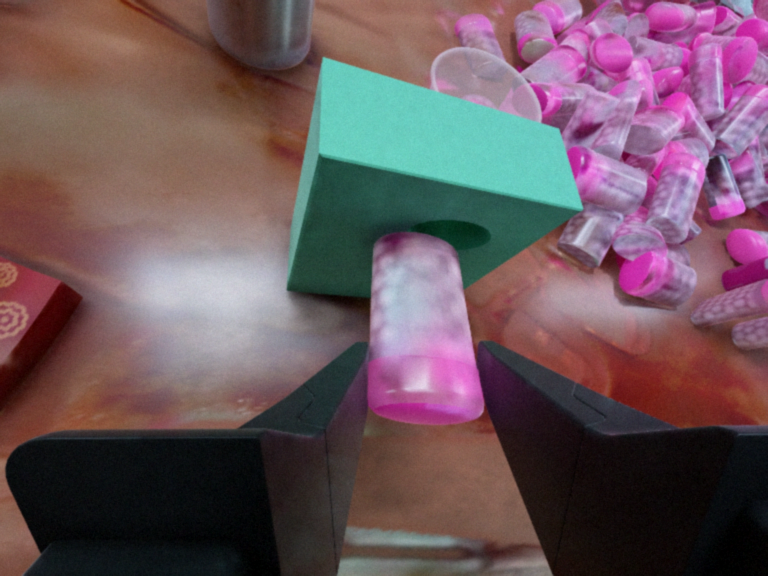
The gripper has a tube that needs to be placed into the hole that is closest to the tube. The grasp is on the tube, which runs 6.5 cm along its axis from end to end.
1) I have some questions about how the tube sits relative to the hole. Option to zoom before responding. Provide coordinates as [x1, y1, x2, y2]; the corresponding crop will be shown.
[260, 160, 580, 480]
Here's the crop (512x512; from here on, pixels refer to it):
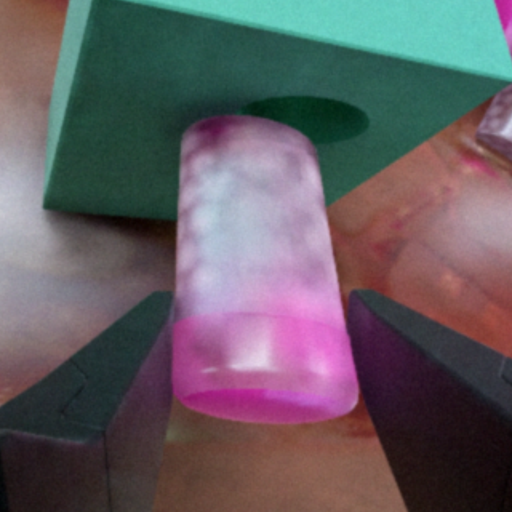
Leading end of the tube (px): [252, 143]
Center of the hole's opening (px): [304, 120]
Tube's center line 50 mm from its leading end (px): [264, 335]
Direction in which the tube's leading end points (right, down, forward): [0.01, -0.82, 0.57]
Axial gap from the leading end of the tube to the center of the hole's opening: 5 mm
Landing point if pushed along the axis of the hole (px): [250, 125]
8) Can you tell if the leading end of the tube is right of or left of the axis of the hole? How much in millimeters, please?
Left, 13 mm
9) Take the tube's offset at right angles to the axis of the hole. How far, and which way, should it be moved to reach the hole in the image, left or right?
13 mm right
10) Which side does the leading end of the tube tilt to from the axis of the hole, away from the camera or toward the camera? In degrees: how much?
Away, 13°
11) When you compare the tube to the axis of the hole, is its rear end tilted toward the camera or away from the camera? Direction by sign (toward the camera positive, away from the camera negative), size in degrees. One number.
13
